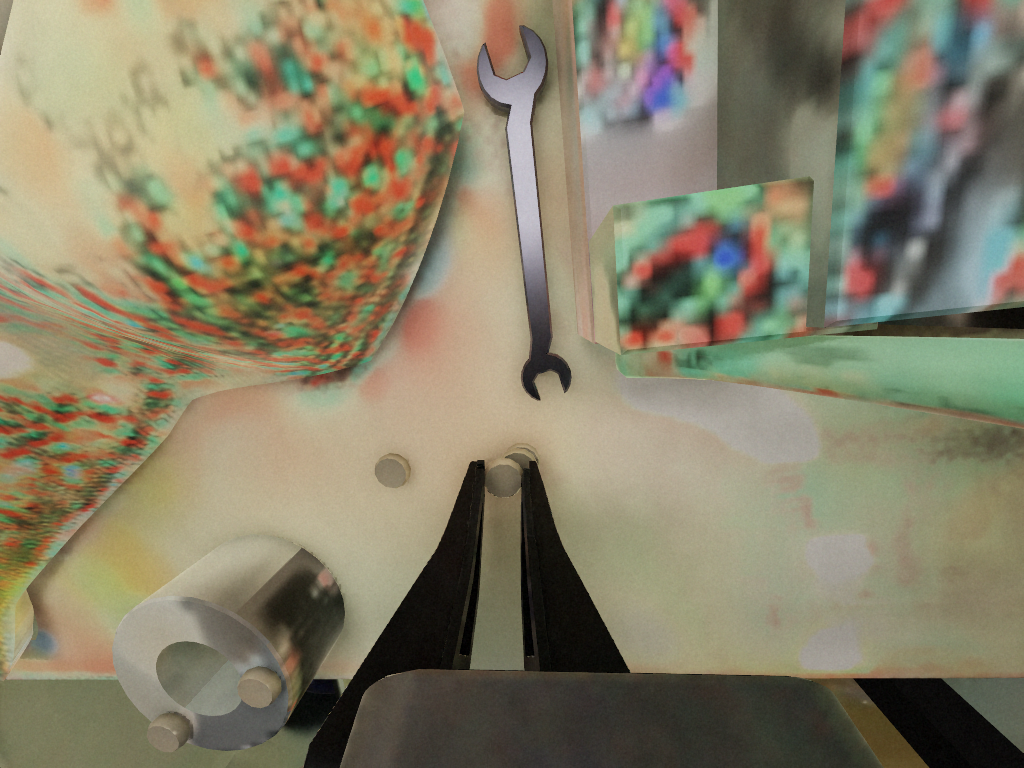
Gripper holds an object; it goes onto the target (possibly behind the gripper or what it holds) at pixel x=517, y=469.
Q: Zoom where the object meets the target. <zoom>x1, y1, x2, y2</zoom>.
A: <zoom>450, 410, 550, 510</zoom>
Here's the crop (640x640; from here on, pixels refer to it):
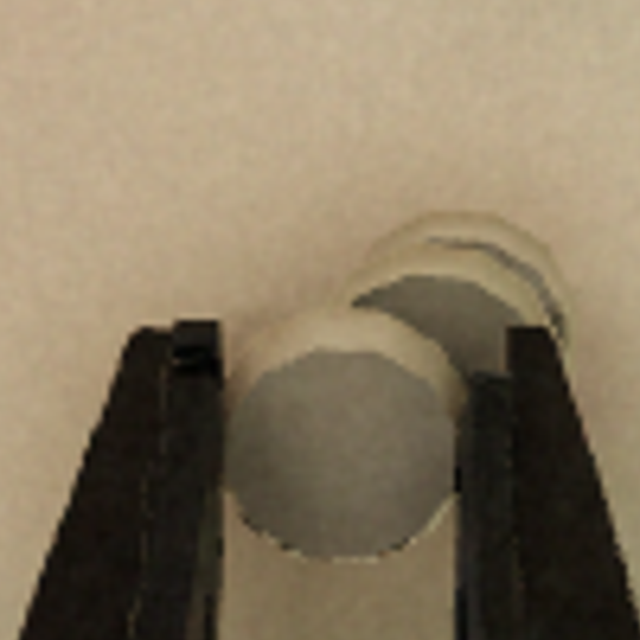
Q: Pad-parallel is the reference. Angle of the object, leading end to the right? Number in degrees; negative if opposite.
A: -0.1
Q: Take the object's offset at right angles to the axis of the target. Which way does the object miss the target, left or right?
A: left
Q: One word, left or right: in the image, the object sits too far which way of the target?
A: left
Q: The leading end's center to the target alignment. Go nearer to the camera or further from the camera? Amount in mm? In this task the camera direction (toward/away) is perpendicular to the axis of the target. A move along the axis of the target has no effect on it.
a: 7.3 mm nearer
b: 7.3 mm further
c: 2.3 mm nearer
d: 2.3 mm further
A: c
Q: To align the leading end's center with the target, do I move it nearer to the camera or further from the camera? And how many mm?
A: 2.3 mm nearer
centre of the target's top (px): (432, 380)
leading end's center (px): (342, 419)
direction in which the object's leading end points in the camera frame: [-0.01, -0.22, 0.98]
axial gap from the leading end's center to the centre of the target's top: 3.0 mm
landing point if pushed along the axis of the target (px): (347, 397)
